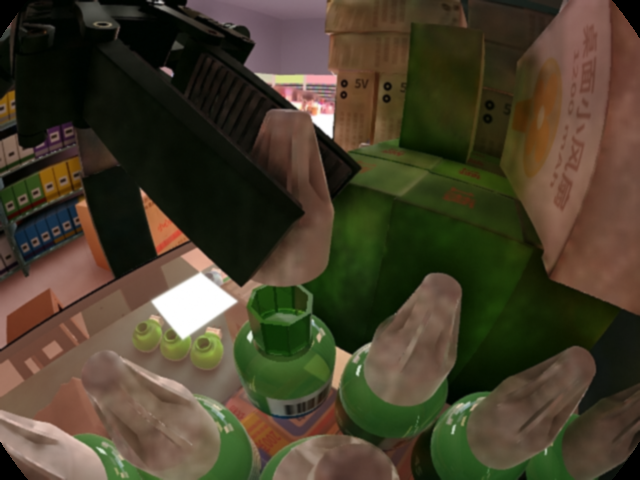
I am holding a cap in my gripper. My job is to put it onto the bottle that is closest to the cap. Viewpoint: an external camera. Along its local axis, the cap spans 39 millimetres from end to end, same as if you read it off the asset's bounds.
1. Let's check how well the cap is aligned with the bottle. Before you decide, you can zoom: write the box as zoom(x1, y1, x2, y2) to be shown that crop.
zoom(140, 60, 520, 440)
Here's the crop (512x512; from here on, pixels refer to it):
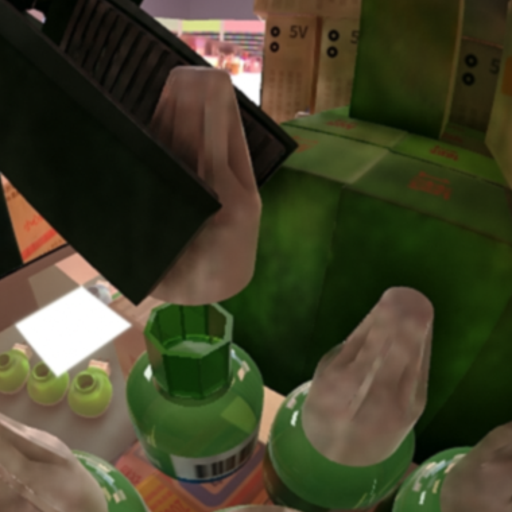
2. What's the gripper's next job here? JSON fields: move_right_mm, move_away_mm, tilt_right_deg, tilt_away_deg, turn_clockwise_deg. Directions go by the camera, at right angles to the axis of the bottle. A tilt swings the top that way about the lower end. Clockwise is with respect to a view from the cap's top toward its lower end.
{"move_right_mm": -1.2, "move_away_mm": -1.6, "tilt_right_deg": -3, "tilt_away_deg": 2, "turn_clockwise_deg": 0}
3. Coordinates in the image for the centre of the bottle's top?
x=188, y=324
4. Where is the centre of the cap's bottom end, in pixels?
x=189, y=262
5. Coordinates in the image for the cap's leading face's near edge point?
x=192, y=306
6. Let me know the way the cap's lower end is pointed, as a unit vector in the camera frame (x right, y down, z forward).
[-0.11, 0.84, 0.53]
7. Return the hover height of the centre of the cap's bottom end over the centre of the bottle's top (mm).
16.5 mm
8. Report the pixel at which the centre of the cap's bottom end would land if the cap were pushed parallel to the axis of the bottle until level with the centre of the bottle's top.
x=193, y=319
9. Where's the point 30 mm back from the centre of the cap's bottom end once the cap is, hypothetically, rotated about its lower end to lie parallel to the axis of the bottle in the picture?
x=186, y=118
